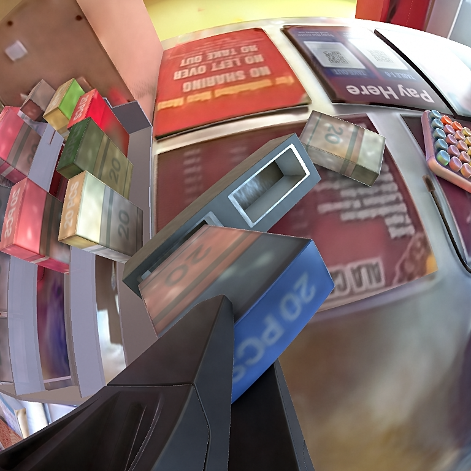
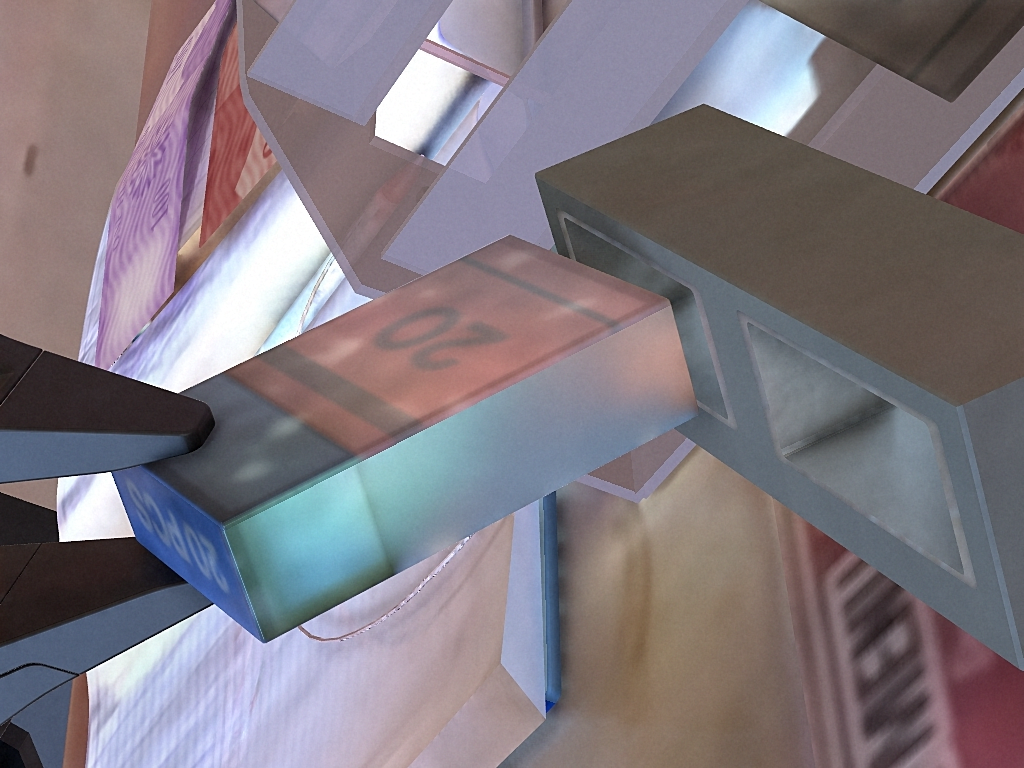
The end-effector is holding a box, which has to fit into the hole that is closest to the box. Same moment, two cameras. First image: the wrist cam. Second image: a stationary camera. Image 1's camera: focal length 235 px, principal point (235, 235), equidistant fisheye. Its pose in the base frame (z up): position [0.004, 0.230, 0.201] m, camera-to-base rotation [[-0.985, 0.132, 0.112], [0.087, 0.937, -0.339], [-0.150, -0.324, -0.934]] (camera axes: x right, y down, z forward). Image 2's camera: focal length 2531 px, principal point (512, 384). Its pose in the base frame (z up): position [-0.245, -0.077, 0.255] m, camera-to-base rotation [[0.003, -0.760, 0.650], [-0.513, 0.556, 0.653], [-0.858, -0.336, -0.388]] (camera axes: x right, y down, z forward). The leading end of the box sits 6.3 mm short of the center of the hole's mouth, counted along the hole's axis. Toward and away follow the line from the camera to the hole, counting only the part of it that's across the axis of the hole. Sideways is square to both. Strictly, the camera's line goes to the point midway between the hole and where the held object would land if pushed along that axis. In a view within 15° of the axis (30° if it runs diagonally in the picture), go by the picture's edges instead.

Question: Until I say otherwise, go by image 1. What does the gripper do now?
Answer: Swing the box's back end 8° left, pivoting on its leading end. Turn it 2° counterclockwise, as seen from its back end. Shift the box 4 mm right and 1 mm closer to the camera. Then guide it straight in.

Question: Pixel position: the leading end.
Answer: (183, 267)

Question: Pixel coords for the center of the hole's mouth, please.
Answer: (186, 260)

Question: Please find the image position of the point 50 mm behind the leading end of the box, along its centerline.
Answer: (218, 294)

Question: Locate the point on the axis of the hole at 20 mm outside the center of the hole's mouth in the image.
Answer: (193, 270)

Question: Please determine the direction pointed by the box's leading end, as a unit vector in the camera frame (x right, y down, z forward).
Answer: [-0.48, -0.09, 0.87]

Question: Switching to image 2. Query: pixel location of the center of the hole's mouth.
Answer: (642, 314)

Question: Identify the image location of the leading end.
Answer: (601, 320)

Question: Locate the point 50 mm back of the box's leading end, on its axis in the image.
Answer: (358, 442)

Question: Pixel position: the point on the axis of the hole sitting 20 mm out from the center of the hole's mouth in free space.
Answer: (540, 357)

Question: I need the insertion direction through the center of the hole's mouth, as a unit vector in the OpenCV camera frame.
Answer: [0.89, -0.39, 0.24]

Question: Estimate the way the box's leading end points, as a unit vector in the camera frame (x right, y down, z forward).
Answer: [0.83, -0.42, 0.36]

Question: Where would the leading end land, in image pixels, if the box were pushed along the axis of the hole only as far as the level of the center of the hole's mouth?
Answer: (632, 307)

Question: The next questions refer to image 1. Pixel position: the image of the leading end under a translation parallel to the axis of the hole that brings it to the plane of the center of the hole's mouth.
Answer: (181, 264)
